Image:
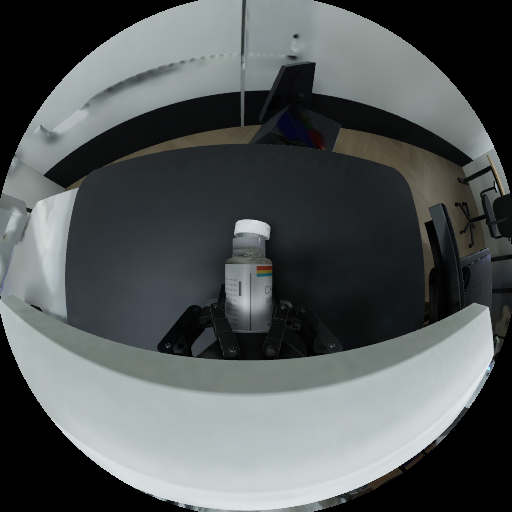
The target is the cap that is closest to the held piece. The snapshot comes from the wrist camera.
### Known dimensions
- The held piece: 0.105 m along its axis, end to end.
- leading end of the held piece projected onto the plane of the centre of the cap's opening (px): (249, 235)

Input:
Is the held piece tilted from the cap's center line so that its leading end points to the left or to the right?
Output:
left

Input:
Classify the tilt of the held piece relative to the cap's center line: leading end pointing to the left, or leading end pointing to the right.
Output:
left

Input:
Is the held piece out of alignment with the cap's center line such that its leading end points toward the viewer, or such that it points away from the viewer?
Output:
toward
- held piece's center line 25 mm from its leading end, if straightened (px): (245, 262)
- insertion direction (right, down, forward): [0.12, -0.98, 0.12]
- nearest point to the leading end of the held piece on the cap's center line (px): (251, 240)
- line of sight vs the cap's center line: 77 degrees
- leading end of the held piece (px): (249, 239)
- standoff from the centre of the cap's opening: 4.1 mm
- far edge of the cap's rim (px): (251, 240)
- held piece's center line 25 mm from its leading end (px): (248, 262)

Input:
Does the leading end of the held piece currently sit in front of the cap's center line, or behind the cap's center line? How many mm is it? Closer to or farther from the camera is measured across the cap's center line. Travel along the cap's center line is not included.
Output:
Unclear from this view: probably between 15.0 mm in front and 6.0 mm behind. A closer look or another angle would help.
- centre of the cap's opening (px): (251, 237)
